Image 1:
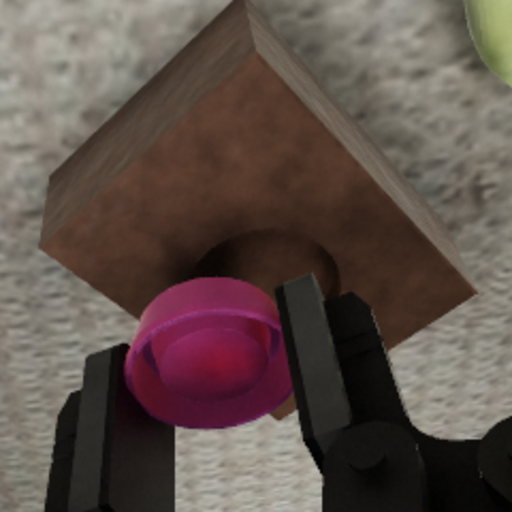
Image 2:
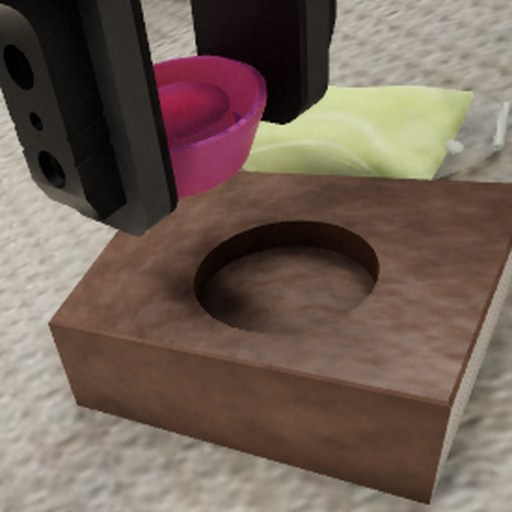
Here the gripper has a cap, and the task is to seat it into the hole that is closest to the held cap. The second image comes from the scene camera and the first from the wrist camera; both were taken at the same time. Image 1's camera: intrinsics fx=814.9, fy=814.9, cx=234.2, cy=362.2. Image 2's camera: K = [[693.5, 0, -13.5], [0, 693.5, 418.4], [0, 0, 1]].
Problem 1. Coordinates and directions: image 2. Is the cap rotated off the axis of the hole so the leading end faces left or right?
left
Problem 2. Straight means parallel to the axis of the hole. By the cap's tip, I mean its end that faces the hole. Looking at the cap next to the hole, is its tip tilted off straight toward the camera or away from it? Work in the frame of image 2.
Its tip is tilted off away from the camera.
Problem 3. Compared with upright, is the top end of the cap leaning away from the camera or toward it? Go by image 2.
toward
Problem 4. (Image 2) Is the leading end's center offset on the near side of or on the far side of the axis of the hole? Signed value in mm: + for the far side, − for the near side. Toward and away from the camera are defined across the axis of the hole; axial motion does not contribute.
7
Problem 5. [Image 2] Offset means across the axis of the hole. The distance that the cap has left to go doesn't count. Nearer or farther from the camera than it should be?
farther
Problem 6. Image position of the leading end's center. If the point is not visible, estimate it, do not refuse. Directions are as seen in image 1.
(209, 330)
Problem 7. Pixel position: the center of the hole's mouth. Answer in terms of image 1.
(263, 294)
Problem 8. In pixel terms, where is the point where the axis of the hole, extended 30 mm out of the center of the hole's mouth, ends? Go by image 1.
(281, 398)
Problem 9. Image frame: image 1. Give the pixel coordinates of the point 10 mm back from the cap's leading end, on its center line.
(215, 372)
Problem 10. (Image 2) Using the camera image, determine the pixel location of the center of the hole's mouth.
(281, 273)
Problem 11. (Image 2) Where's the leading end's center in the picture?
(176, 157)
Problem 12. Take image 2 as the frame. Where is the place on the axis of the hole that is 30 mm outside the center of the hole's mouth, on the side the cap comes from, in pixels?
(277, 127)
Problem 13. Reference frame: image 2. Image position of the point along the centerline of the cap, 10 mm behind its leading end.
(171, 105)
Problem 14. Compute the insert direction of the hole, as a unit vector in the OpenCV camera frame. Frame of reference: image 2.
[0.32, 0.63, 0.70]
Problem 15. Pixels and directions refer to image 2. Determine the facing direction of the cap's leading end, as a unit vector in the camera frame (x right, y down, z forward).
[0.29, 0.60, 0.75]
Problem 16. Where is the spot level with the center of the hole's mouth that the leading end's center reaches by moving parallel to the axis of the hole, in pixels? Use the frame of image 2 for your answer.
(192, 264)
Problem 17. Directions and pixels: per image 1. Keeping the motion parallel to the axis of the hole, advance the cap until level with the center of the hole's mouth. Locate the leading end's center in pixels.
(202, 247)
